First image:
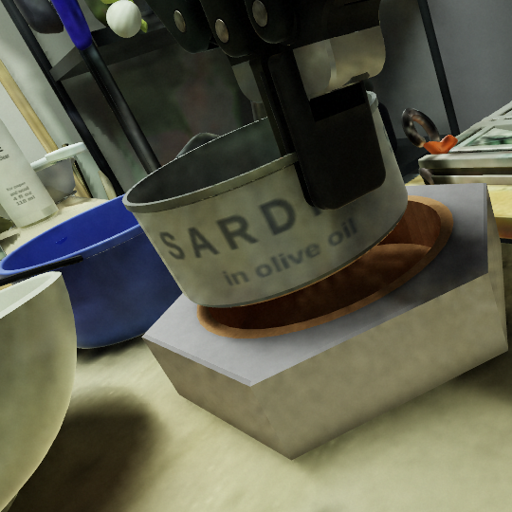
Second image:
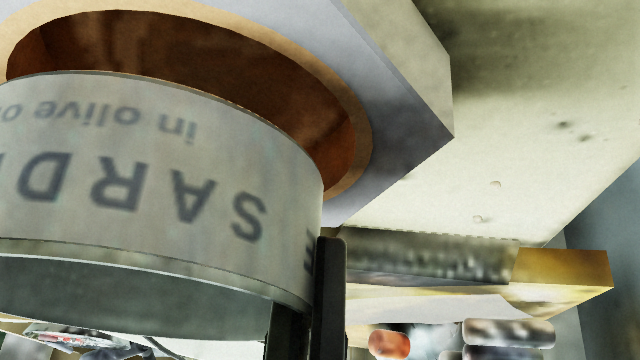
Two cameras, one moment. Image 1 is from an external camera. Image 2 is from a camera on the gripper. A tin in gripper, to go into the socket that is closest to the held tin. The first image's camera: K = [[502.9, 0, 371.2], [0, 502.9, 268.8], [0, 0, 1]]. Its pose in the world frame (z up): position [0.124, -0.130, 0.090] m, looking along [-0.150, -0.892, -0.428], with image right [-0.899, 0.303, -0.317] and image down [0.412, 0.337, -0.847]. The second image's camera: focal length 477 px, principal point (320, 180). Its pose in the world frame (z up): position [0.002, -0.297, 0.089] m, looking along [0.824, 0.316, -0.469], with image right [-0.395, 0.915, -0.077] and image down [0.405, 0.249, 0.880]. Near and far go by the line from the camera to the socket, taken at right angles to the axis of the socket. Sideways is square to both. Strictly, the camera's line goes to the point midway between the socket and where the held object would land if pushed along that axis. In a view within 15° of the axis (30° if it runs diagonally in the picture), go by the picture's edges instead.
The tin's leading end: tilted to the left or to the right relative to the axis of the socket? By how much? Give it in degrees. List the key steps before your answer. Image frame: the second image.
Leading end at (163, 171)
30 mm back along its center line: (135, 289)
If it were straight, that would be at (132, 288)
The difference has a component of 2.8 px to the right
At about 4.7 px/mm, that's 2.8 / 4.7 = 0.6 mm
Its back end leans asin(0.6 / 30) = 1° that way, so its leading end points to the left
Answer: 1° left
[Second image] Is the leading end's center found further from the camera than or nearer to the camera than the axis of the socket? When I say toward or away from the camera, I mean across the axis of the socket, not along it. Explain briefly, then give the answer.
The second image: leading end at (163, 171), socket at (192, 139)
The first image: leading end at (296, 237), socket at (323, 254)
Let g be the gap along the axis, d the offset away from the second image's camera, and s the offset to the right in the second image
s ≈ -4.7 mm
In the second image it looks 9.6 mm out along the axis: 0.86 g + 0.5 d + 0.01 s = 9.6
In the first image it looks -6.1 mm across the axis (right is positive): -0.99 d + 0.11 s = -6.1
Solving: g = 7.9 mm, d = 5.6 mm
Answer: Further
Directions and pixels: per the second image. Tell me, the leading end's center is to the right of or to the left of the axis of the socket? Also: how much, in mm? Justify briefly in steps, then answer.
Leading end at (163, 171), socket at (192, 139)
Gap along the axis ≈ 7.8 mm
Pushed straight in, it lands at (170, 145)
Its miss has a component of 19.1 px to the left
Scale that way ≈ 4.06 px/mm
Offset = 19.1 / 4.06 = 4.7 mm
Answer: 4.7 mm left
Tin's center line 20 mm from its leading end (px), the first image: (272, 184)
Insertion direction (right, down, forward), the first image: [0.32, 0.85, 0.43]
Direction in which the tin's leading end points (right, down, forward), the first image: [0.33, 0.83, 0.45]
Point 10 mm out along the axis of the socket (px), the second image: (183, 173)
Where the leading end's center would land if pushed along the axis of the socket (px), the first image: (305, 256)
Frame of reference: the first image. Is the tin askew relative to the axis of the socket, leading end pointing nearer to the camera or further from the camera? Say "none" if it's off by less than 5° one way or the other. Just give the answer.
none
